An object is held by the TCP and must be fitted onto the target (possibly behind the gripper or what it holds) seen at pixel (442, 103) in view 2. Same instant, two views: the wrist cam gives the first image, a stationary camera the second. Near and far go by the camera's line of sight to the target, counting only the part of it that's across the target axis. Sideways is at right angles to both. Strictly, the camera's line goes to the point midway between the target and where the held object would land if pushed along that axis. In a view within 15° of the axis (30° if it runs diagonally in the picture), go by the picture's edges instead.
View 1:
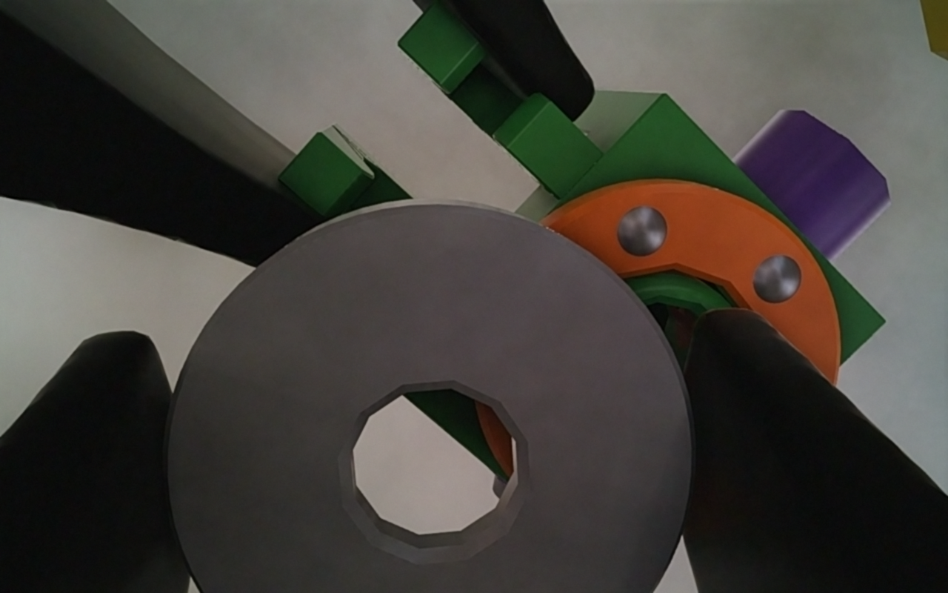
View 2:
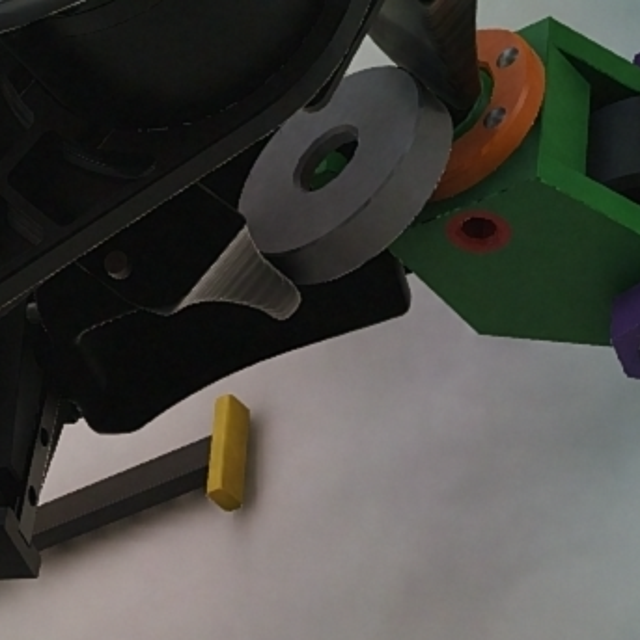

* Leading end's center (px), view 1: (432, 435)
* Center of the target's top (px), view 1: (664, 374)
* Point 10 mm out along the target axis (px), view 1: (694, 408)
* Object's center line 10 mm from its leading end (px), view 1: (435, 471)
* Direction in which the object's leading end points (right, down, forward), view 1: [-0.07, -0.16, 0.98]
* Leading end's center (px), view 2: (359, 189)
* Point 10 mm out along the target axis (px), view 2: (413, 73)
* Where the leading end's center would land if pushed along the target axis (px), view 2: (372, 202)
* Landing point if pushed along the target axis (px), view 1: (431, 419)
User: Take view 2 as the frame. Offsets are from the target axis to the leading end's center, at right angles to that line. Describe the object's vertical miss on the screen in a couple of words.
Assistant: Too far down
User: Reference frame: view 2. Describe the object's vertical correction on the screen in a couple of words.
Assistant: Move it up
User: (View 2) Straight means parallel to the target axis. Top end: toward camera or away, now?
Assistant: away
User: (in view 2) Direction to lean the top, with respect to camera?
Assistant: Toward the camera.
